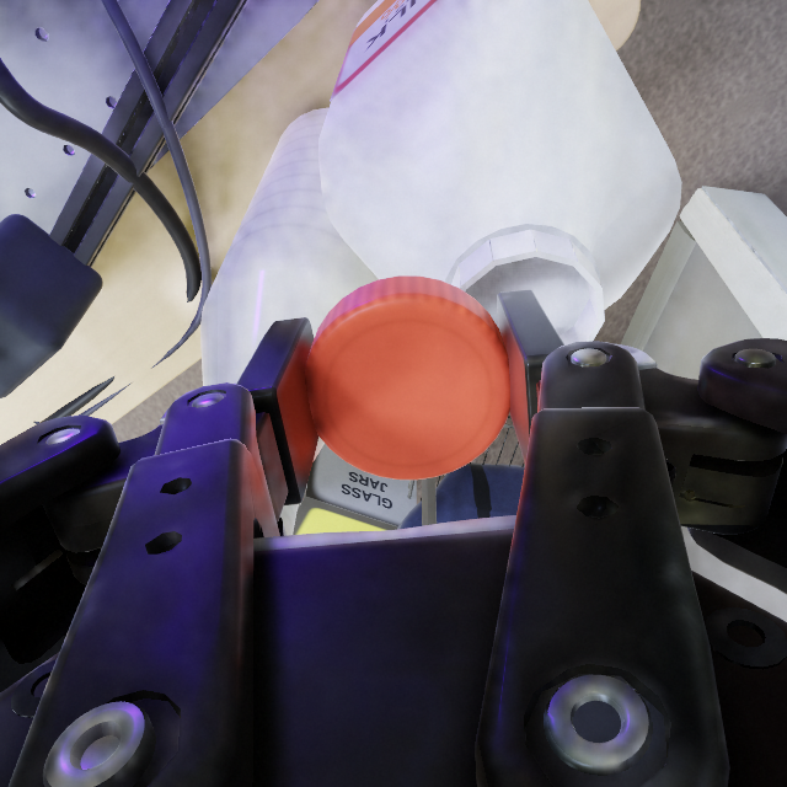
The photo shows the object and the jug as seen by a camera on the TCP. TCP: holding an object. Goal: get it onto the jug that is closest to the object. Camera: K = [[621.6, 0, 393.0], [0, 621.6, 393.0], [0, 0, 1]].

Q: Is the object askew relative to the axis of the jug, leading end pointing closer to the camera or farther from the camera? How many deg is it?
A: Farther, 13°

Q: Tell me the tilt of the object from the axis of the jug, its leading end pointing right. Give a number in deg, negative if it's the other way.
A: -3

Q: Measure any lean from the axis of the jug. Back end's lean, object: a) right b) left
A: a

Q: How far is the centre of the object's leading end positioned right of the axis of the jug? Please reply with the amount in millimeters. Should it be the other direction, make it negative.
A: -26

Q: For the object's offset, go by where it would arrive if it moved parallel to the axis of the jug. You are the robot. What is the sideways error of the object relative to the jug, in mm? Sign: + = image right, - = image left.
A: -26 mm
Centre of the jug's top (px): (525, 320)
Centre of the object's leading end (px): (407, 367)
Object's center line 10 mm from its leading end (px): (408, 390)
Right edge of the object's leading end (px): (505, 354)
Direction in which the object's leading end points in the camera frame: [0.02, -0.48, 0.88]
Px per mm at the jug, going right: 4.6
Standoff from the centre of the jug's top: 15 mm
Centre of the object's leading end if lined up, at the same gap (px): (535, 364)
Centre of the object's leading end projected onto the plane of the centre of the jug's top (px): (408, 323)
